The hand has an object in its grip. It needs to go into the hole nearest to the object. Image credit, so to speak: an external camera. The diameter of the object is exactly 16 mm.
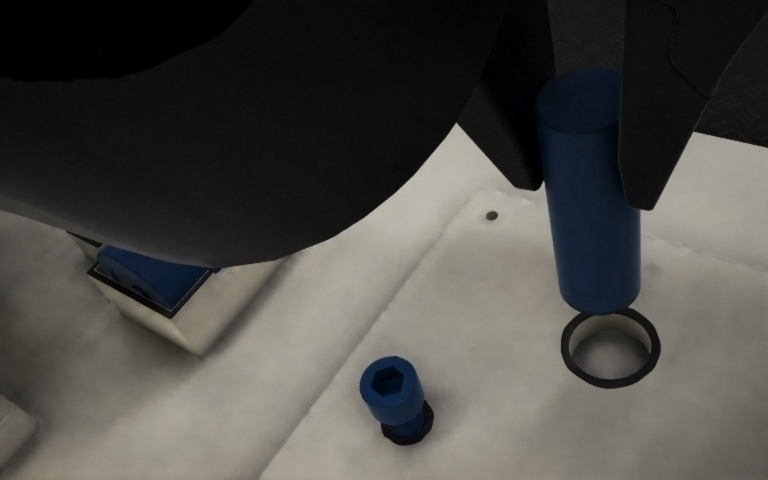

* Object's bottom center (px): (599, 284)
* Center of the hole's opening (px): (609, 344)
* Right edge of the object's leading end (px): (640, 281)
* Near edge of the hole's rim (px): (612, 379)
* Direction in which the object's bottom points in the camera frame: [0.25, 0.64, 0.73]
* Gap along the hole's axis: 26.2 mm
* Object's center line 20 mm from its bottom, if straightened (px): (593, 218)
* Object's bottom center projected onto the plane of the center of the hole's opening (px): (605, 353)
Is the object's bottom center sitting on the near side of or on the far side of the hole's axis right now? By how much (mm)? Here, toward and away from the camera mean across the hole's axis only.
2.4 mm to the near side
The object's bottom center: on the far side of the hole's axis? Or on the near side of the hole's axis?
Near side
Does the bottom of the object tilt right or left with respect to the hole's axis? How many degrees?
1° left
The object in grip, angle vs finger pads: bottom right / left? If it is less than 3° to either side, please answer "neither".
neither
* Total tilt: 1°
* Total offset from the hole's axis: 2.5 mm
